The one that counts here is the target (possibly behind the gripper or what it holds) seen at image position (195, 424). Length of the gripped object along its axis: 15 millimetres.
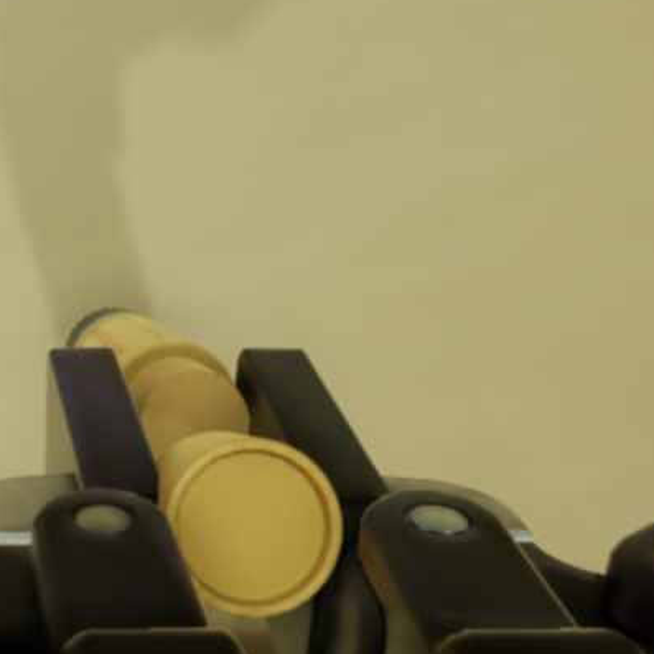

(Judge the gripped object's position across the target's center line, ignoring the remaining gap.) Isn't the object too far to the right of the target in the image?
No
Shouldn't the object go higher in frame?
Yes
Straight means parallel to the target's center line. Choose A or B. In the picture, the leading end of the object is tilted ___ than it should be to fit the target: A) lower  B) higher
A
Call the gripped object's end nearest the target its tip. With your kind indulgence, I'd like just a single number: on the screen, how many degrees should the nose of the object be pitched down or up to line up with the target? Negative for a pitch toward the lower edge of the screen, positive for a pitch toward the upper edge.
+7°
